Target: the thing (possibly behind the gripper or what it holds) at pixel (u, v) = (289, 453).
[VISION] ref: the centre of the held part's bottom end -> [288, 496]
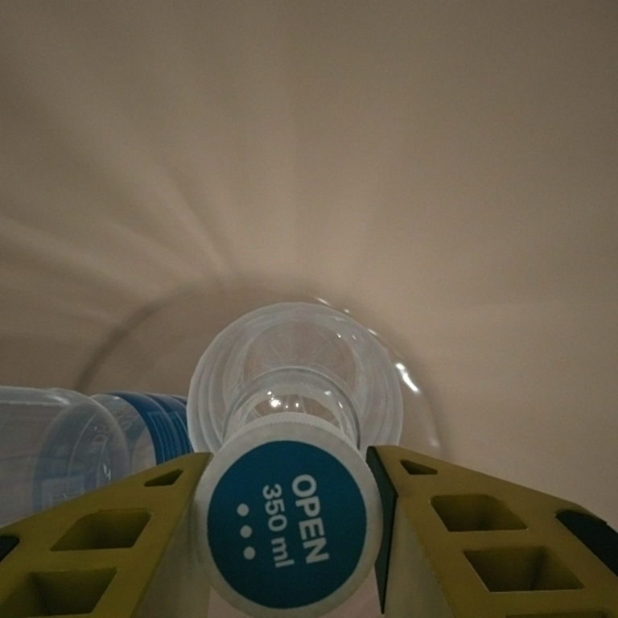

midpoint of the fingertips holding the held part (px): [288, 466]
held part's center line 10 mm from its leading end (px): [288, 513]
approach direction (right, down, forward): [-0.01, 0.04, 1.00]
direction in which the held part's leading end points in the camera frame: [-0.03, 0.13, 0.99]
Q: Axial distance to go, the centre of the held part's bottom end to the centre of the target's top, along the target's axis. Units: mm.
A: Can't tell exactly when looking along the axis: about 0 to 11 mm. A side view would settle it.
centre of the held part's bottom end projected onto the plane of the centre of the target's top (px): [289, 490]
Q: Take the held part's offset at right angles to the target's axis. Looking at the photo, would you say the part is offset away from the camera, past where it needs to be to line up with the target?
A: Yes
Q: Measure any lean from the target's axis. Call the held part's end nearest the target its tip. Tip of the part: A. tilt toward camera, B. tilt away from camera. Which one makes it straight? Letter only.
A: A
